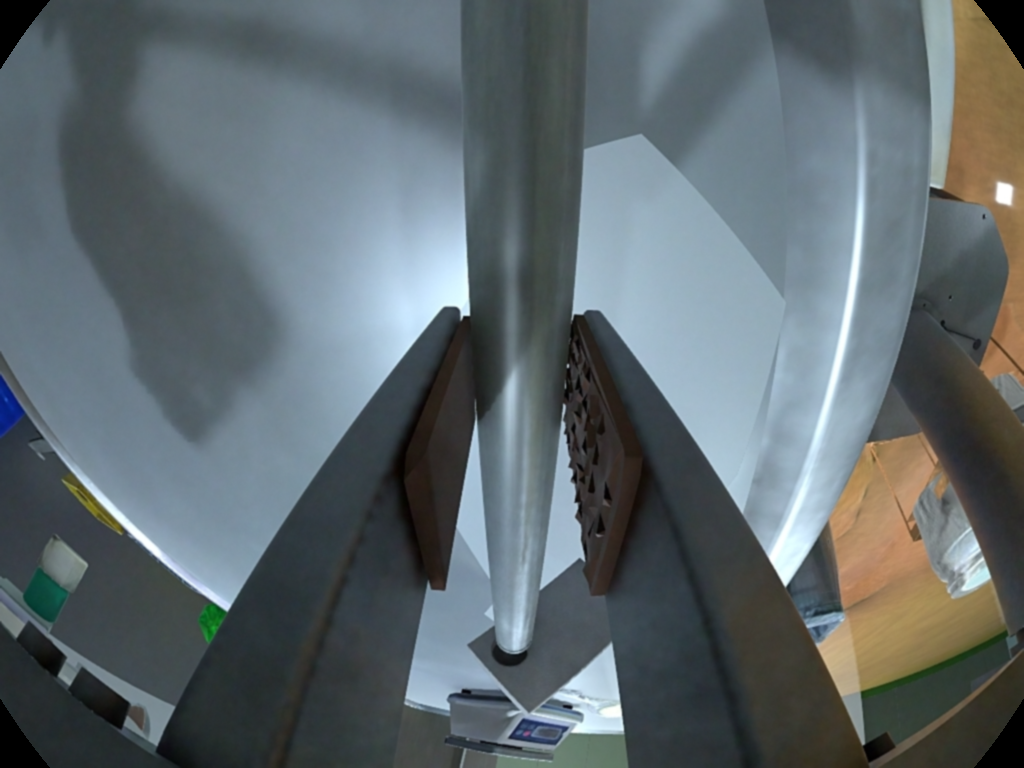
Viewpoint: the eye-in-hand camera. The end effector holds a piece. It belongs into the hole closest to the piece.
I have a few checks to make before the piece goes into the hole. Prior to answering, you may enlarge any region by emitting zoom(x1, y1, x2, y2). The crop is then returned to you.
zoom(460, 590, 560, 690)
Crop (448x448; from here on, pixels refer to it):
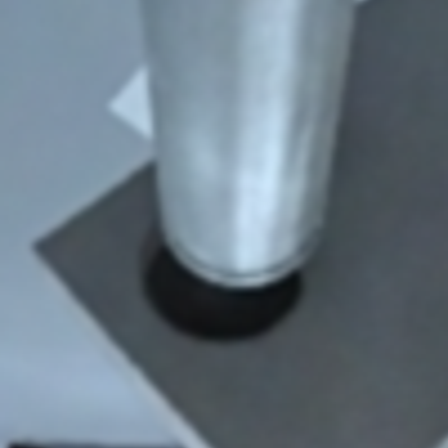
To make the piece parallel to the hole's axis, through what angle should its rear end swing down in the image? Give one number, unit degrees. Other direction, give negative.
2
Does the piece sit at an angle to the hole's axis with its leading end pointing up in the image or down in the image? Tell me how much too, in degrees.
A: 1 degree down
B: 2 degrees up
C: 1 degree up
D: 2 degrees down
D
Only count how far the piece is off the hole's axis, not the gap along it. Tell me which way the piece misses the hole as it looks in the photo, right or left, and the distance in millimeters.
Right, 2.3 millimeters
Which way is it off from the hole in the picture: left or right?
Right
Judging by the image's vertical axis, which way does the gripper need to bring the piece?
Down
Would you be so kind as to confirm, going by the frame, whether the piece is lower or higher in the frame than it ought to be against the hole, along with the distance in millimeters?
Higher, 1.8 mm
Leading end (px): (241, 215)
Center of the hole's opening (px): (222, 265)
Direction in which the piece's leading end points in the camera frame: [0.00, 0.79, 0.61]
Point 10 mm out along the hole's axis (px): (222, 247)
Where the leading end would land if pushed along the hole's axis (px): (240, 252)
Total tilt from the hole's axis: 2 degrees
